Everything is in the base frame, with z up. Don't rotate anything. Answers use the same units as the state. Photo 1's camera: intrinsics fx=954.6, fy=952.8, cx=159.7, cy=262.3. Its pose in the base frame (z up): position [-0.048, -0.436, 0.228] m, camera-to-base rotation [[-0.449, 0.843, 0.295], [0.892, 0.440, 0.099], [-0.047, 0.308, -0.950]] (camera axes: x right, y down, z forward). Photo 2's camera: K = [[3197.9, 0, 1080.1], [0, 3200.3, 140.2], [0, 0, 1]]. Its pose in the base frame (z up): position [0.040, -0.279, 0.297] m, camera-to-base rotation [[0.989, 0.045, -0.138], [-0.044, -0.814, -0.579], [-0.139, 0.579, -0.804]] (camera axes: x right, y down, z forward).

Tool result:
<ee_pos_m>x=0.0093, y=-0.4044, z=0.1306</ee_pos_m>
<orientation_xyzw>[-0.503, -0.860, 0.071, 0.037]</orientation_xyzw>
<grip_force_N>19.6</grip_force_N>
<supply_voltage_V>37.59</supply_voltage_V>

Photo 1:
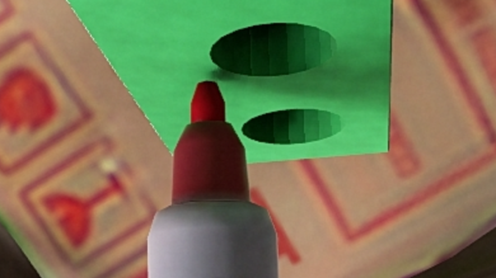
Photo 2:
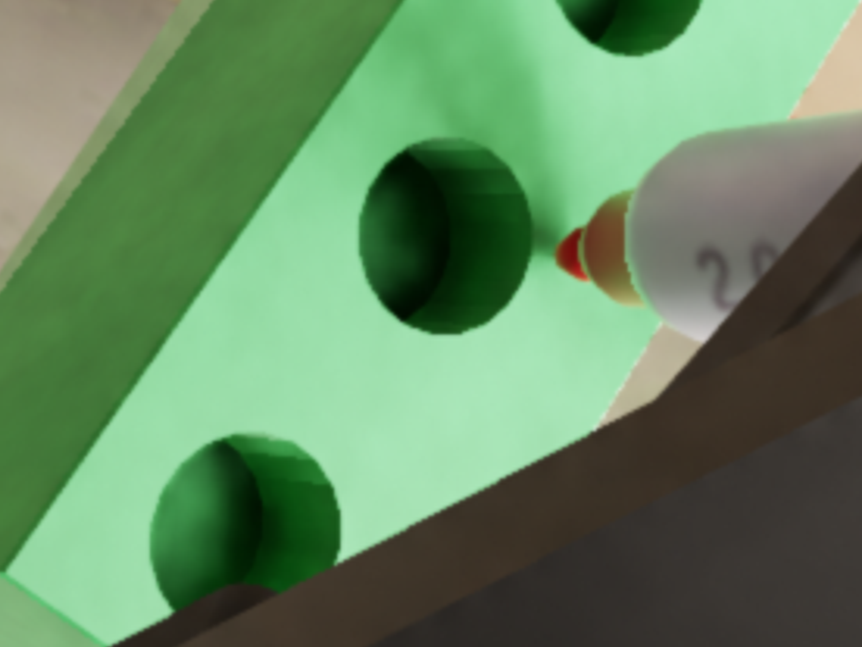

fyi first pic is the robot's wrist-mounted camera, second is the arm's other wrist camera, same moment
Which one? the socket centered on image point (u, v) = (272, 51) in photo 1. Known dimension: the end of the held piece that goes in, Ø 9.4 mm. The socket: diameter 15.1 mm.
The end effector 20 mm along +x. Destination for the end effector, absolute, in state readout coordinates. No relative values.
x=0.0293, y=-0.4044, z=0.1306
